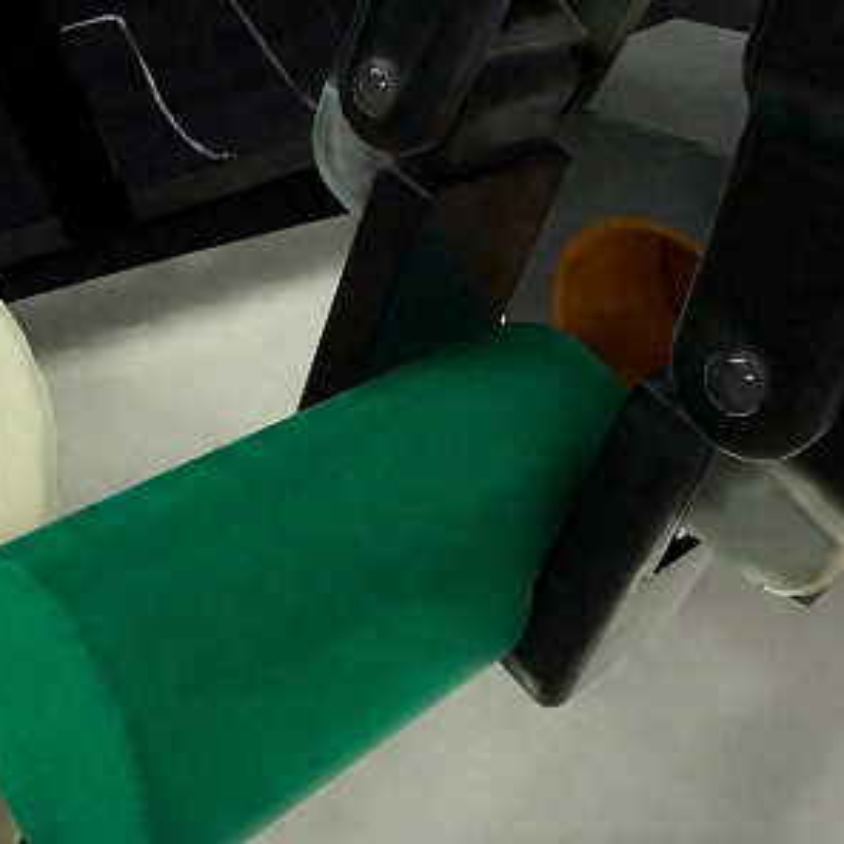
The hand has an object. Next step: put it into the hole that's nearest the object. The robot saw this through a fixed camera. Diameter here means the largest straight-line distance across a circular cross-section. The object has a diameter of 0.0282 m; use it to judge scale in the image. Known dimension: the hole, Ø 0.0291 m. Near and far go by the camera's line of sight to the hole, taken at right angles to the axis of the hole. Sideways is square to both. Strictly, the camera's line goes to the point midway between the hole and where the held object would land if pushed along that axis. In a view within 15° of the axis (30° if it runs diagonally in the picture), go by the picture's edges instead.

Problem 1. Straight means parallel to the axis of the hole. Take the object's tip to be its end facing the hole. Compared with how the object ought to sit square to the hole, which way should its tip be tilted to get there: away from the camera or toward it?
Toward it
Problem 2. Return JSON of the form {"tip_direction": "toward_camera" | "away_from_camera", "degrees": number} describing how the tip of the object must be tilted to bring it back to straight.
{"tip_direction": "toward_camera", "degrees": 7}
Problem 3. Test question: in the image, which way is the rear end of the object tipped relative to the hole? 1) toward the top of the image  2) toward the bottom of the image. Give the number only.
1
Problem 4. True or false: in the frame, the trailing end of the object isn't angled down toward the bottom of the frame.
True
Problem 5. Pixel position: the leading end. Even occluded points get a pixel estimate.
(550, 447)
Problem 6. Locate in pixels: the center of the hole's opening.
(655, 345)
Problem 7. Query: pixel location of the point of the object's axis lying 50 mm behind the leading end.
(151, 676)
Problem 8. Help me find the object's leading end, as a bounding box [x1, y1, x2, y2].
[453, 320, 663, 575]
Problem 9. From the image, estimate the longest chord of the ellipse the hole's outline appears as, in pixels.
258 px
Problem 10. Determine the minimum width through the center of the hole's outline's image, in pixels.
174 px
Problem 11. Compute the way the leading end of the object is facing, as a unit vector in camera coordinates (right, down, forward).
[0.71, -0.20, 0.67]
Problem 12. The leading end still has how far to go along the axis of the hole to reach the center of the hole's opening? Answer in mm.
20.0 mm
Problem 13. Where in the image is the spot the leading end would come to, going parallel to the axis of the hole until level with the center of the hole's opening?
(665, 372)
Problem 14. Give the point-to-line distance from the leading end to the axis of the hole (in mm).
3.4 mm
